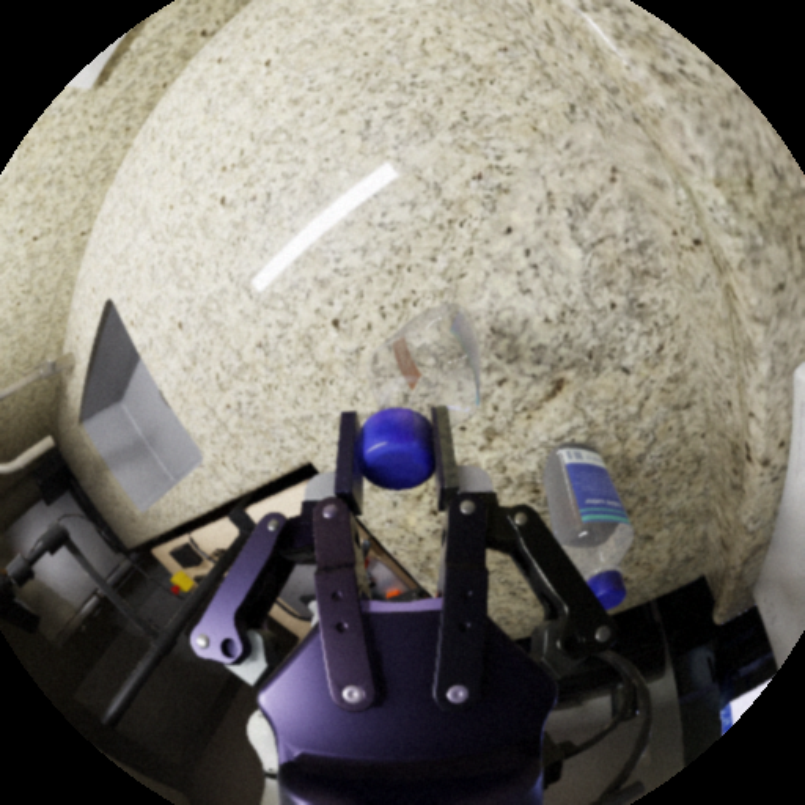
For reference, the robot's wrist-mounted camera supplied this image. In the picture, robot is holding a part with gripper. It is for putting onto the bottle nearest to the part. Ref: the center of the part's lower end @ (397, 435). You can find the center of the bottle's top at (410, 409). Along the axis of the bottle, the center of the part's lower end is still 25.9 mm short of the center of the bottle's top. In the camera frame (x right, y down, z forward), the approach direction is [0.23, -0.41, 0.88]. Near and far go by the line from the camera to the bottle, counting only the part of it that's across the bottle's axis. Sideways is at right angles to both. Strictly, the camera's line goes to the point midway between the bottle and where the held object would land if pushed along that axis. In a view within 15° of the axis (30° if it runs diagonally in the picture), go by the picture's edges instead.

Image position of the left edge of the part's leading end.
(362, 426)
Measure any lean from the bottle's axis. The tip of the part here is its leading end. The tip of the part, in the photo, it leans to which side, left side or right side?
left
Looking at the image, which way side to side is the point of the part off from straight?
Left
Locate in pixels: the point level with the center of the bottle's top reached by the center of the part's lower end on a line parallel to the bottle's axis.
(410, 408)
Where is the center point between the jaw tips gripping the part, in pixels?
(396, 421)
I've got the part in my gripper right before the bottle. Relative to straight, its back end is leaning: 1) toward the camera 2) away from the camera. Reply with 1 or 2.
2
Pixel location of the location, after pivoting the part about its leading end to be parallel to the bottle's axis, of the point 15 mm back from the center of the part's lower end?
(387, 455)
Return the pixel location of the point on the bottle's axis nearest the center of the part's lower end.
(397, 436)
